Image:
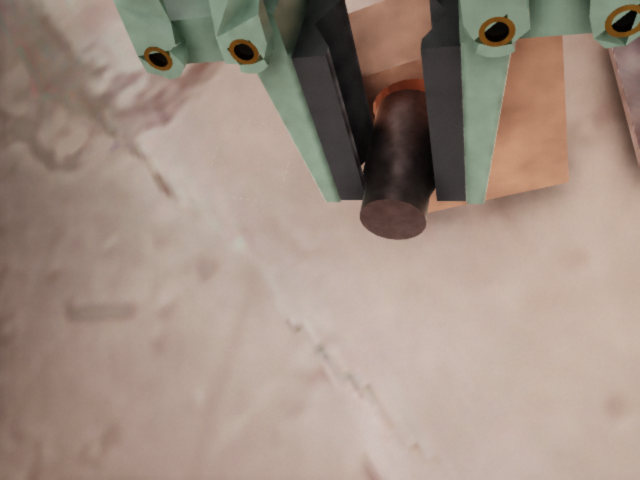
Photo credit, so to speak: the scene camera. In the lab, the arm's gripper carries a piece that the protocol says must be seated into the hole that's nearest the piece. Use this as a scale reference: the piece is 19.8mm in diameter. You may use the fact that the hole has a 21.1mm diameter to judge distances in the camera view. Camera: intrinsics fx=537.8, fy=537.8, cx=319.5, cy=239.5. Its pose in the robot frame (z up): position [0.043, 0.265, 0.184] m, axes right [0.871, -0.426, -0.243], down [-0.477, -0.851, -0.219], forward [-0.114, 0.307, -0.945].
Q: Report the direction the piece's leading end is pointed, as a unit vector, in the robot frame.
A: [0.51, 0.77, -0.38]
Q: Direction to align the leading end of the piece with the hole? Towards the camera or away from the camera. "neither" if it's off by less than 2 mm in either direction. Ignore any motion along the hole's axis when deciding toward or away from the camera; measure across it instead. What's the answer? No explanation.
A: neither
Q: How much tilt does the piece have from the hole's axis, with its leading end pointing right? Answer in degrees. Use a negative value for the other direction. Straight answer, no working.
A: +11.2
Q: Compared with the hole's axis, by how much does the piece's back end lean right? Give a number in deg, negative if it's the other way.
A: -11.2
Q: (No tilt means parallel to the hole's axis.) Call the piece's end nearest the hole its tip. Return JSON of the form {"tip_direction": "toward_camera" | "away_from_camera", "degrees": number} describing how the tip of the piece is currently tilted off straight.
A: {"tip_direction": "away_from_camera", "degrees": 8.2}
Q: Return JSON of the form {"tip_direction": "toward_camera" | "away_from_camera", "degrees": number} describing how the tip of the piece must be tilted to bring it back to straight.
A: {"tip_direction": "toward_camera", "degrees": 8.2}
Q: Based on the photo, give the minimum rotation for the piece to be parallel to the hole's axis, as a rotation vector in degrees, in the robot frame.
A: [9, -1, 11]
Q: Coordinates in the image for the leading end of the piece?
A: (410, 116)
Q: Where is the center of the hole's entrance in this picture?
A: (409, 105)
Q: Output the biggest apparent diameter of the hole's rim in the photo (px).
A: 74 px
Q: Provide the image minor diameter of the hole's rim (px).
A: 49 px
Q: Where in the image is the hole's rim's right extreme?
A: (446, 99)
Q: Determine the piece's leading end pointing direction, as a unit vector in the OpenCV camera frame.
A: [0.21, -0.82, 0.54]
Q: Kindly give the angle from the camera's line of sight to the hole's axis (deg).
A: 48.9 degrees
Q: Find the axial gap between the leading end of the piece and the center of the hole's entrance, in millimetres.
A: 4 mm
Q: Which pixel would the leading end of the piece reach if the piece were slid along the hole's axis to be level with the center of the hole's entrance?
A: (409, 106)
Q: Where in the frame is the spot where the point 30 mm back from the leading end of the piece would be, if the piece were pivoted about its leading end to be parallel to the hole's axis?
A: (420, 204)
